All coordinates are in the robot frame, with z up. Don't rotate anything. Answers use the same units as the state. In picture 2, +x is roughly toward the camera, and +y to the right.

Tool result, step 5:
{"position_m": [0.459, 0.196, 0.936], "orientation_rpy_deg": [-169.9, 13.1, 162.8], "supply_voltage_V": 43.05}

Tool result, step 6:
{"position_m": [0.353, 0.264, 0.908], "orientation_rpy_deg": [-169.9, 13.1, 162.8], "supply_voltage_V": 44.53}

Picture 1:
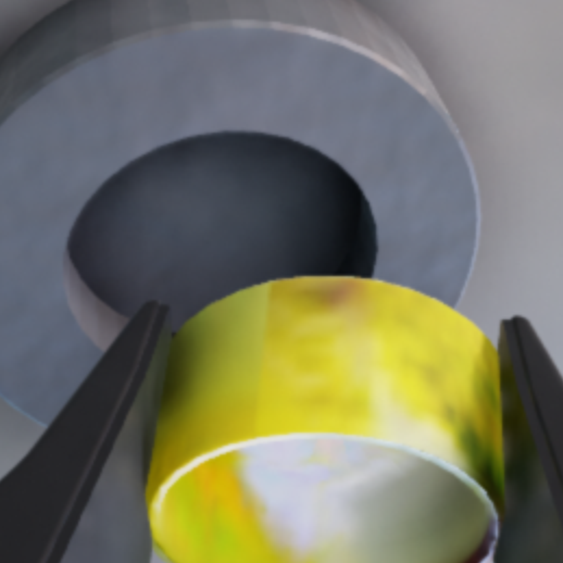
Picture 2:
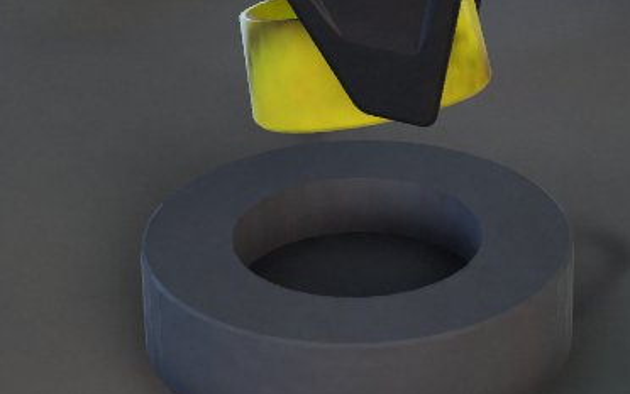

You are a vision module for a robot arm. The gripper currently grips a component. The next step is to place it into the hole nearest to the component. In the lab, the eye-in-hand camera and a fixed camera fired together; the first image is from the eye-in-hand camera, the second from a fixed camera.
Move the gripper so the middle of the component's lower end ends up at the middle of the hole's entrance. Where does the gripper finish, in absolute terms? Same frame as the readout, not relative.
[0.343, 0.262, 0.879]

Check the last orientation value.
[-169.9, 13.1, 162.8]

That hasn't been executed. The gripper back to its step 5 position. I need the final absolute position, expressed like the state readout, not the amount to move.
[0.459, 0.196, 0.936]

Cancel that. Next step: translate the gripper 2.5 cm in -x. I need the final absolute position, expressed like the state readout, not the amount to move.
[0.328, 0.264, 0.908]
